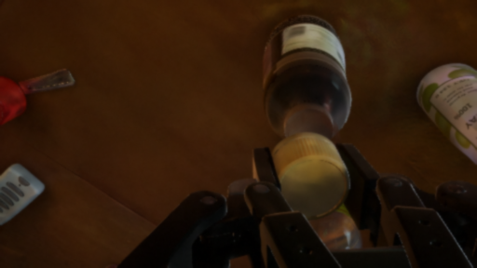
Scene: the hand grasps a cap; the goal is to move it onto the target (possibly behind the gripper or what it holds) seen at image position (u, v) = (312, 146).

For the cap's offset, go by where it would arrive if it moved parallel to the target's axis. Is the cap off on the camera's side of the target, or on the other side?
the other side
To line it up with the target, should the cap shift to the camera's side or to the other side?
the camera's side
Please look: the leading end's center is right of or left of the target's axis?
Left
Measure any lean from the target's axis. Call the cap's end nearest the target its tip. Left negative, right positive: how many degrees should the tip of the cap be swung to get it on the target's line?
9°
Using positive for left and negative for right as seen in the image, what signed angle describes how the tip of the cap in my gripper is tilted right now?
9°
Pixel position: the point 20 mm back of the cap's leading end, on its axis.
(312, 190)
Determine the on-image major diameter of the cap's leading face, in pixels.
73 px
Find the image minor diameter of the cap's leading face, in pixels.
62 px
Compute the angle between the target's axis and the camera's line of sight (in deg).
28 degrees
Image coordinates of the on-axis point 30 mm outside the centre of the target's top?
(315, 180)
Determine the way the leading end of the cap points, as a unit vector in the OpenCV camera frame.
[-0.02, -0.44, 0.90]
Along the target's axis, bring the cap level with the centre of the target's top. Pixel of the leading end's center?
(302, 150)
